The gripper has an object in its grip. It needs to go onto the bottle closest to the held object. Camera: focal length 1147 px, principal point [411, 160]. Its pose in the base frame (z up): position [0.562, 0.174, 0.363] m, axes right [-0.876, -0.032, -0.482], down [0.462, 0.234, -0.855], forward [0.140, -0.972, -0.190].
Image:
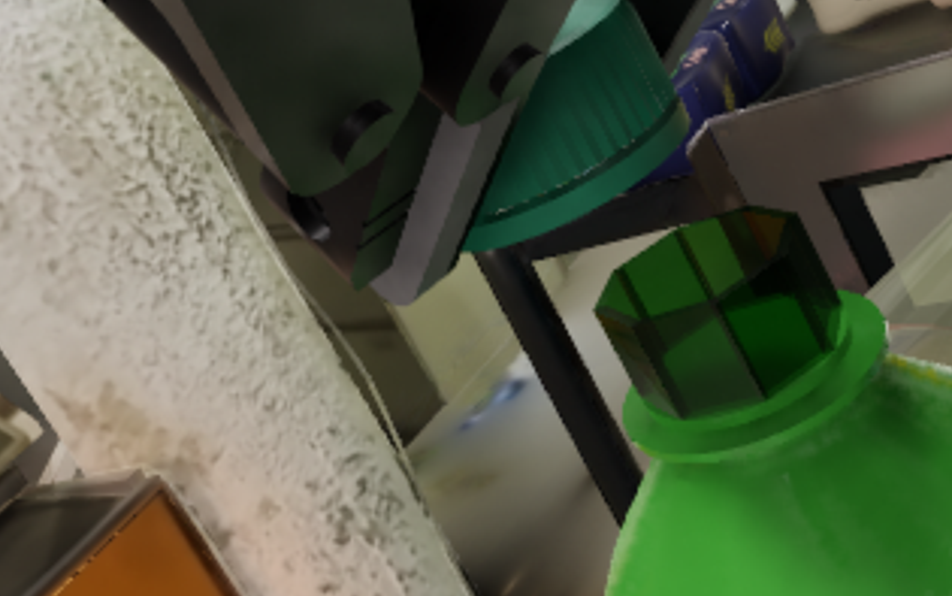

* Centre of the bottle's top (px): [693, 262]
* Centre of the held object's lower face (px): [560, 177]
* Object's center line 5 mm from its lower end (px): [541, 139]
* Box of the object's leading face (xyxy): [438, 107, 690, 253]
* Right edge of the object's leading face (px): [687, 113]
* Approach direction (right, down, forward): [0.48, 0.86, 0.19]
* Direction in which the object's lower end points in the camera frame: [0.47, 0.85, 0.21]
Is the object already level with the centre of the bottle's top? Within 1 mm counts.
No
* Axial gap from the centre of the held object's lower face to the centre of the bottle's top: 17.3 mm
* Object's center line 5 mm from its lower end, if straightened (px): [540, 139]
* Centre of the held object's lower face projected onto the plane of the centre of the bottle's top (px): [628, 304]
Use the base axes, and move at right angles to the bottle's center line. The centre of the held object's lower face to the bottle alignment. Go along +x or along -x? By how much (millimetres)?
-x, 8.9 mm
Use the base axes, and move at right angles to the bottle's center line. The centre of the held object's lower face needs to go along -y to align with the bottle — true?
Yes
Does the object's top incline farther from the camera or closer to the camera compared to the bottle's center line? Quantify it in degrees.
Closer, 1 degree
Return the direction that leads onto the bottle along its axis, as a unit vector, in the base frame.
[0.00, 0.00, -1.00]
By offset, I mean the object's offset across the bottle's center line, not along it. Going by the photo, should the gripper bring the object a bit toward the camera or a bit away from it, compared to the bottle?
A bit away from the camera, 2.8 mm.
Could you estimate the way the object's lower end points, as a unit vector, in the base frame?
[0.01, -0.02, -1.00]
